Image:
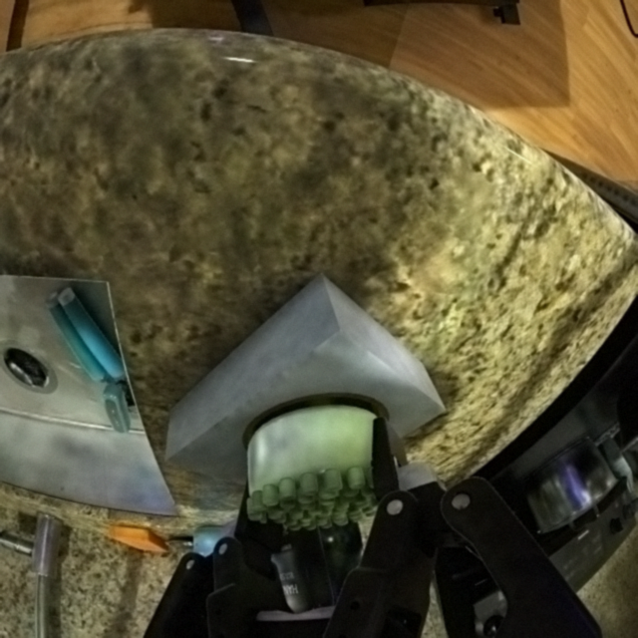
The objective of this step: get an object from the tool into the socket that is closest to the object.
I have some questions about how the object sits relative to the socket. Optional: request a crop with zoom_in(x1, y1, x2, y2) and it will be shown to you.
zoom_in(180, 350, 440, 610)
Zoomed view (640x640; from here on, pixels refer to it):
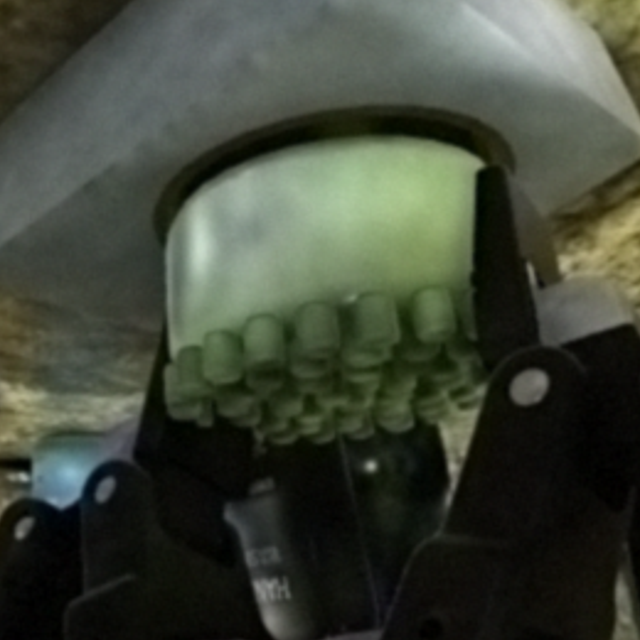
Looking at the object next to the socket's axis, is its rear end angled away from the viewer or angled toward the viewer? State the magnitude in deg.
0°
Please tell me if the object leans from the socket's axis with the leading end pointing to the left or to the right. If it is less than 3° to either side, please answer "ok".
ok
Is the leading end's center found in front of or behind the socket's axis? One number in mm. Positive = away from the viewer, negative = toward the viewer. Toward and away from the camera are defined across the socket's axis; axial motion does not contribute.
-2.5
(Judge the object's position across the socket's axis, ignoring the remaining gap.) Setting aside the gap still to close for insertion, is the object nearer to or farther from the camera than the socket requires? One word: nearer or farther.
nearer
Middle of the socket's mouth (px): [338, 214]
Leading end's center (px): [337, 220]
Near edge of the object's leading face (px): [319, 132]
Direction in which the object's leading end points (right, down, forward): [-0.15, -0.64, 0.76]
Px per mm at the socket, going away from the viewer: 2.5
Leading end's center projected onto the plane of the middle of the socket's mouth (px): [335, 208]
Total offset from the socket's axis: 2.6 mm
